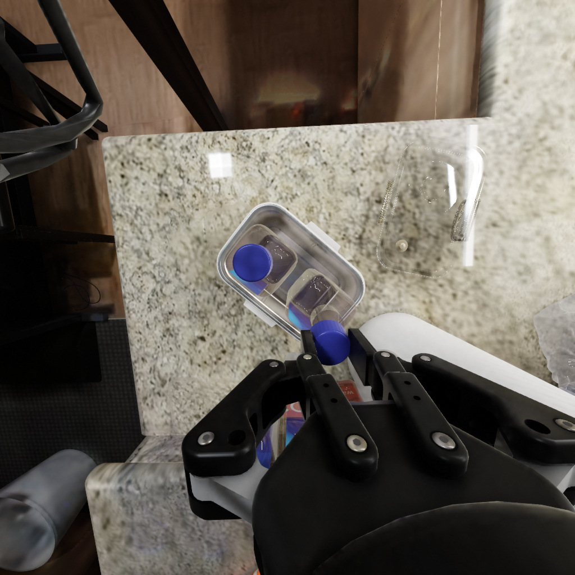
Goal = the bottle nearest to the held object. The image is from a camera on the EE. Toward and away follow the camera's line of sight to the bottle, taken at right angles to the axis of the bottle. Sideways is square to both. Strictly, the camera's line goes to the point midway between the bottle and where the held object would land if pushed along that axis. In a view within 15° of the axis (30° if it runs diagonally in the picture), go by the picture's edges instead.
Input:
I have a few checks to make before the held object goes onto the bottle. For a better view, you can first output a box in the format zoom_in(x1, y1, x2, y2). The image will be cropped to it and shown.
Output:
zoom_in(280, 280, 380, 380)
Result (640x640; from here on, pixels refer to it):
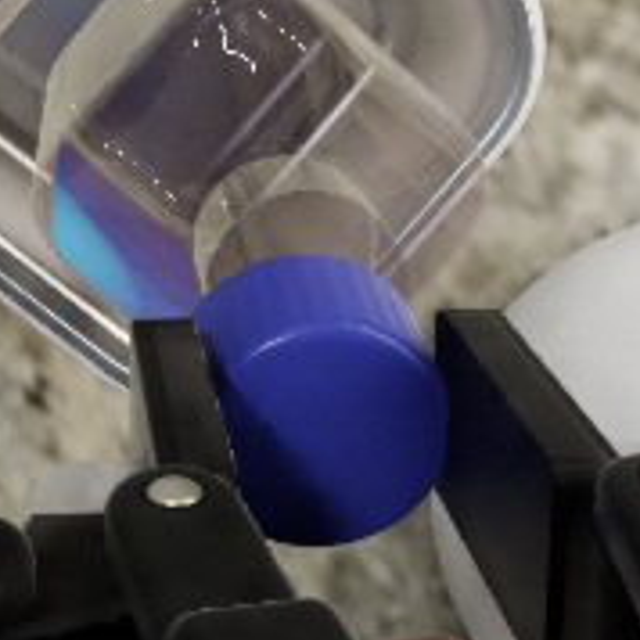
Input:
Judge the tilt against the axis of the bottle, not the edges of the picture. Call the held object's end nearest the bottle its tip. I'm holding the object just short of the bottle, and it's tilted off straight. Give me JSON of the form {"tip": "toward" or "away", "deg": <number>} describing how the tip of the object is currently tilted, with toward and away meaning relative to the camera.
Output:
{"tip": "toward", "deg": 10}
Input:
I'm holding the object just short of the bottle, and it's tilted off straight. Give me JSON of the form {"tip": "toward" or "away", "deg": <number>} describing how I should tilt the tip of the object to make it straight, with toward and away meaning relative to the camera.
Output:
{"tip": "away", "deg": 10}
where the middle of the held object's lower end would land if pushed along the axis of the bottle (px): (292, 352)
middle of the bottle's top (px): (306, 289)
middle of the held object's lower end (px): (298, 365)
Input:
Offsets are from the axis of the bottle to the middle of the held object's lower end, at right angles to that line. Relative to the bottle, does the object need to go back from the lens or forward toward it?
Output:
Forward toward the lens, 7 mm.
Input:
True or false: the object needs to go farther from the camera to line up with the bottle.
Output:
False
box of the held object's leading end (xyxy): [174, 253, 421, 472]
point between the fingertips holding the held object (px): (315, 394)
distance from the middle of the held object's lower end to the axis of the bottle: 9 mm
